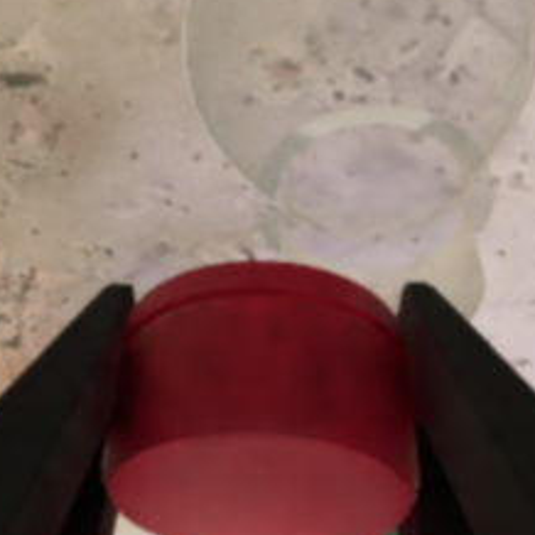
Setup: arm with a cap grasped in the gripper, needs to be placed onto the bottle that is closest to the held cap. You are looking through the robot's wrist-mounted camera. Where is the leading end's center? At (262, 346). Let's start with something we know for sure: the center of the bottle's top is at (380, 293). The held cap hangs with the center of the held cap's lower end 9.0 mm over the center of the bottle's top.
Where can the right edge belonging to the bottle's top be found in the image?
(486, 292)

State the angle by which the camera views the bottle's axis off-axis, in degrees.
50.0°

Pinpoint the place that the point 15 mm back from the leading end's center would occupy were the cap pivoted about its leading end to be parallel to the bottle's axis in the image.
(257, 471)

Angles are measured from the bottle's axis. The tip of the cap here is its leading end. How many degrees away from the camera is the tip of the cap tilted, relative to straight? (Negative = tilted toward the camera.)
-4.2°

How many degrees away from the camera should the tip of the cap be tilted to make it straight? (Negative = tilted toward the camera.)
4.2°

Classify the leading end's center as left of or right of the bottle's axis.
left

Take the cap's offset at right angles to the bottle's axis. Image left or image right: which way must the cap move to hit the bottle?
Image right

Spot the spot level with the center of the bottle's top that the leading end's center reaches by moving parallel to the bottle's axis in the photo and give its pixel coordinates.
(265, 286)

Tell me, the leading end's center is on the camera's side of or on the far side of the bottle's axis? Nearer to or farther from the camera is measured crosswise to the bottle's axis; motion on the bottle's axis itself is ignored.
camera's side

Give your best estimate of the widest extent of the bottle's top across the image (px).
207 px

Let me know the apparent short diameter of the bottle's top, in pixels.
133 px

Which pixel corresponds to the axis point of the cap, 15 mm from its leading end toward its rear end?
(259, 476)

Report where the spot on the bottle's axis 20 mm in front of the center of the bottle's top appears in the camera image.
(396, 443)

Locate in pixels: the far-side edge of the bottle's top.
(378, 355)
